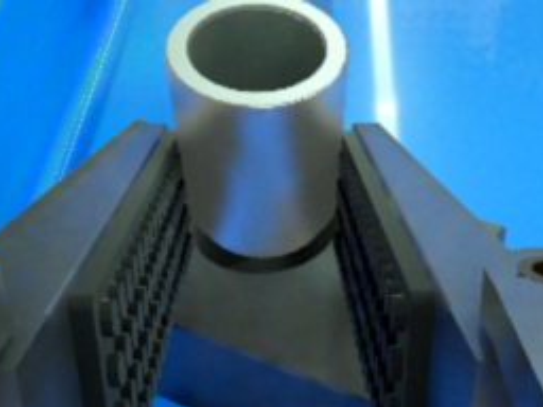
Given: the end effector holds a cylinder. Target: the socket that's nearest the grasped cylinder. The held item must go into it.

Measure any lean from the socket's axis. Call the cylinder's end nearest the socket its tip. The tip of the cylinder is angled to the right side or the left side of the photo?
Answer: It is angled to the left side.
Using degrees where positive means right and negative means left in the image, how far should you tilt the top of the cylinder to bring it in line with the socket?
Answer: -3.2°
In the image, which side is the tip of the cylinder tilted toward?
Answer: Left
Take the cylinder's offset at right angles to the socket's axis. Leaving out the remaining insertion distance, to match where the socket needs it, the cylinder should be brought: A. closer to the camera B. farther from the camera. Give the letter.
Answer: B
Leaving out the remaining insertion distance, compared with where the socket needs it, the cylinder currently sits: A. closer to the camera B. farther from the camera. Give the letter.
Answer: A
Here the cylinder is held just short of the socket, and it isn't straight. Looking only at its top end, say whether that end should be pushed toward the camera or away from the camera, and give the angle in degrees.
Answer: Away from the camera, 8.9°
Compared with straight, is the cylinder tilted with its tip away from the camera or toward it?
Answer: It's tilted with its tip away from the camera.
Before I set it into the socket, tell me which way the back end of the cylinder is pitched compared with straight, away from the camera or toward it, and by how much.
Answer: Toward the camera by 8.9°
